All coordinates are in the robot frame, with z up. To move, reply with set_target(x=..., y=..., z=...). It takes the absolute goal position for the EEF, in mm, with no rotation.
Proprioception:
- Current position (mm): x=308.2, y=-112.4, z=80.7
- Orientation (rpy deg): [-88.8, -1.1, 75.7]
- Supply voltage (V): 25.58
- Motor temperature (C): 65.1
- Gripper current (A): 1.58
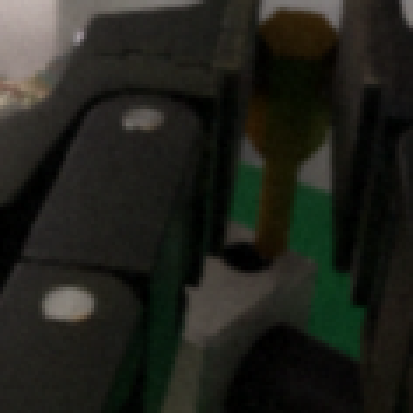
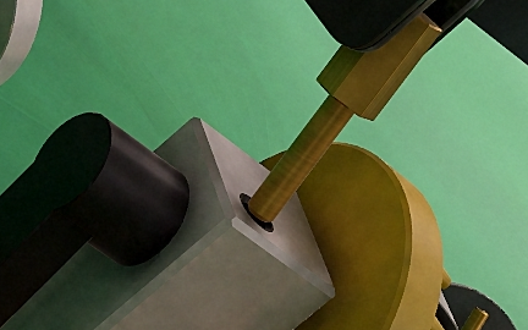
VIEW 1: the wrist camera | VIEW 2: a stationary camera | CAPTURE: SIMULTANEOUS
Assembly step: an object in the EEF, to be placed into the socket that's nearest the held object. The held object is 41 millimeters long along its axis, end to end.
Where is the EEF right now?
x=308.2, y=-112.4, z=80.7
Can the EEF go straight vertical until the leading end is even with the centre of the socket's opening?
set_target(x=308.2, y=-112.4, z=79.8)
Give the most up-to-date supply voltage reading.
25.58 V
